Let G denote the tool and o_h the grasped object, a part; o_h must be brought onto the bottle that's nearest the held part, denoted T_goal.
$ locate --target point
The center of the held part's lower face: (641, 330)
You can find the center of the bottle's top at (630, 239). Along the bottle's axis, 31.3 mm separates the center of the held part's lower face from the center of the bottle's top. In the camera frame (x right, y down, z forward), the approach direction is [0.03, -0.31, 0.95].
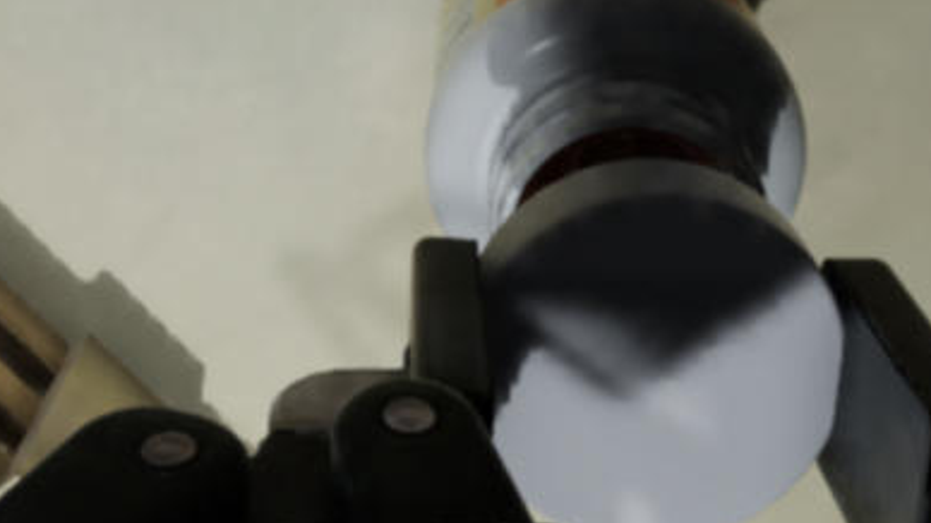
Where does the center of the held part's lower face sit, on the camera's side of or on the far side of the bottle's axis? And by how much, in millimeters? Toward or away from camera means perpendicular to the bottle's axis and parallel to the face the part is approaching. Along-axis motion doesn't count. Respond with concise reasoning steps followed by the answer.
Leading end at (641, 330), bottle at (630, 239)
Gap along the axis ≈ 31.3 mm
Pushed straight on, it lands at (618, 212)
Its miss has a component of 28.8 px towards the camera
Scale that way ≈ 6.95 px/mm
Offset = 28.8 / 6.95 = 4.1 mm
=> Camera's side, 4.1 mm
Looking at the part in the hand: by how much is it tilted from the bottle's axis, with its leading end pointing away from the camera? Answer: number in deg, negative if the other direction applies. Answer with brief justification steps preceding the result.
If it were straight, the part would be seen about 29° from end-on
It's seen about 27° from end-on
Its back end leans 29 - 27 = 2° towards the camera, so its leading end points away from the camera
=> 2
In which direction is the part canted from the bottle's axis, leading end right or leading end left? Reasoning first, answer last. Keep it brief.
Leading end at (641, 330)
10 mm back along its center line: (655, 372)
If it were straight, that would be at (650, 377)
The difference has a component of 5.8 px right
At about 9.58 px/mm, that's 5.8 / 9.58 = 0.6 mm
Its back end leans asin(0.6 / 10) = 3° that way, so its leading end points left
=> Left
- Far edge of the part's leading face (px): (672, 489)
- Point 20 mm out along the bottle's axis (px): (645, 312)
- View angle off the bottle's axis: 26 degrees
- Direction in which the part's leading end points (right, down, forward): [-0.02, -0.25, 0.97]
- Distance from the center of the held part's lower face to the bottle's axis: 4.2 mm
